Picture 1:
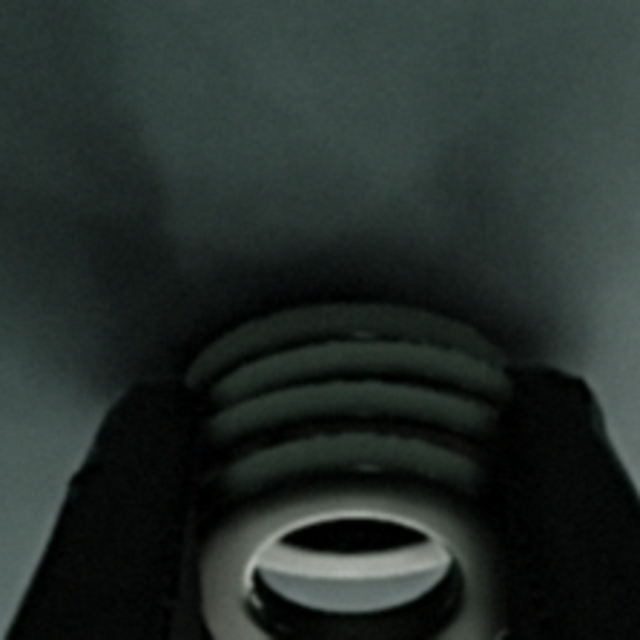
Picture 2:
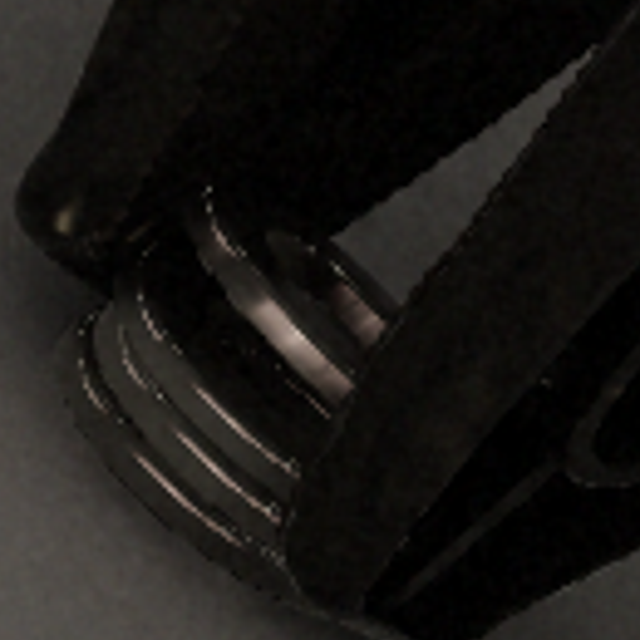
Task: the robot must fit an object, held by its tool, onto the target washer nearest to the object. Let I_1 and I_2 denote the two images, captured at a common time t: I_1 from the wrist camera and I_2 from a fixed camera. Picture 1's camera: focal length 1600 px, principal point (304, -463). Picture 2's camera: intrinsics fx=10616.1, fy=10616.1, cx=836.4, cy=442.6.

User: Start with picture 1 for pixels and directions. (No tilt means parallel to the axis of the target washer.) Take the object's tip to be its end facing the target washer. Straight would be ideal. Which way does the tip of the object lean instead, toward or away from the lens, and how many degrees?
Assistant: Away from the lens, 9.5°
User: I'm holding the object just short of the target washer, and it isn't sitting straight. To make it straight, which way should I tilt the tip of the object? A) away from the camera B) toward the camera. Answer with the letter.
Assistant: B
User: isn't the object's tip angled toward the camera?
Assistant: no
